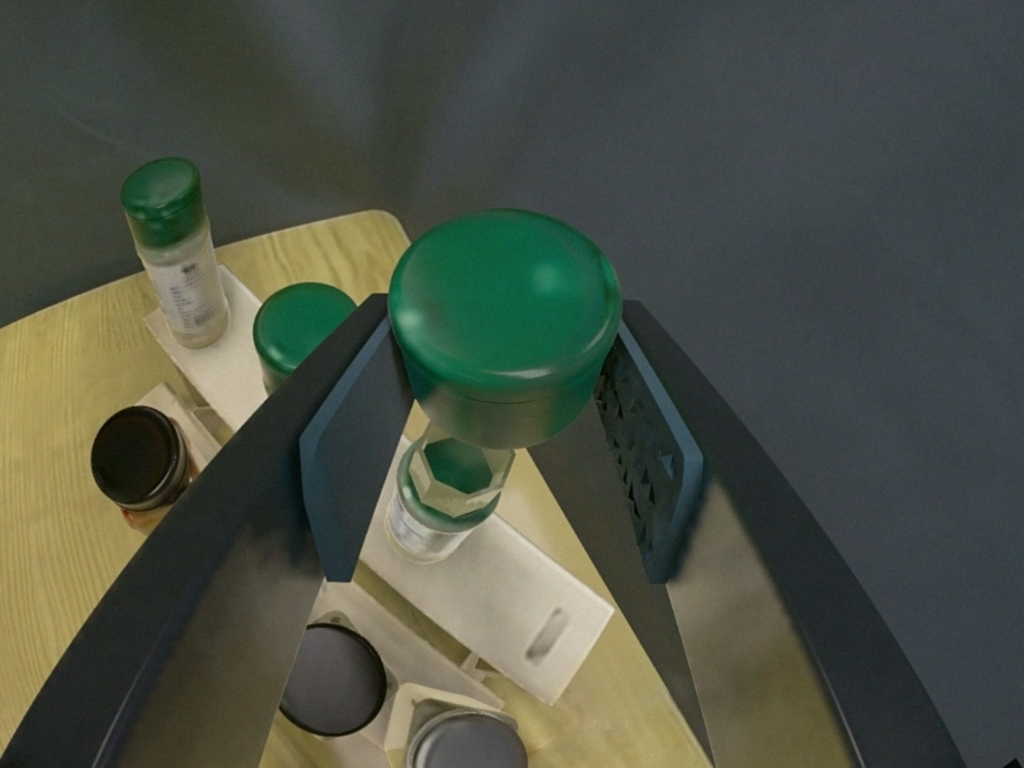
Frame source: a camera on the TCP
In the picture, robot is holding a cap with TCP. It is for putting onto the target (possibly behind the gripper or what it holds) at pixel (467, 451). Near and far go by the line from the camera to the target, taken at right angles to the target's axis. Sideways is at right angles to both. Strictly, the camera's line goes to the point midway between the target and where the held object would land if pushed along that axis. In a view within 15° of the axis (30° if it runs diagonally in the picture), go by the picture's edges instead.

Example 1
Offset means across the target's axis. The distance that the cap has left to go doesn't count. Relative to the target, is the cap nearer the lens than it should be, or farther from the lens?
Nearer

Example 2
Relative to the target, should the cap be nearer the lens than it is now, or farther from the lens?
Farther

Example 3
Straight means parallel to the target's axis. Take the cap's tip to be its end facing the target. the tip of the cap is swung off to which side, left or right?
right

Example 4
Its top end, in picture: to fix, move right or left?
right

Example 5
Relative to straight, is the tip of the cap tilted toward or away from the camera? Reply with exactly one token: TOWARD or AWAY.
AWAY

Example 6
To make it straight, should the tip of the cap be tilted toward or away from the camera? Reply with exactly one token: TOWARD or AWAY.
TOWARD
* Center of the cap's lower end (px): (502, 363)
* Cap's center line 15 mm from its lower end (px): (504, 314)
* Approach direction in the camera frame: [-0.29, 0.48, 0.82]
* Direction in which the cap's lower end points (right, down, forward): [-0.03, 0.49, 0.87]
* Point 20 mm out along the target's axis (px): (484, 421)
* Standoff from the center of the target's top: 55 mm
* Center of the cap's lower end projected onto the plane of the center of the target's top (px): (448, 465)
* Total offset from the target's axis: 7 mm
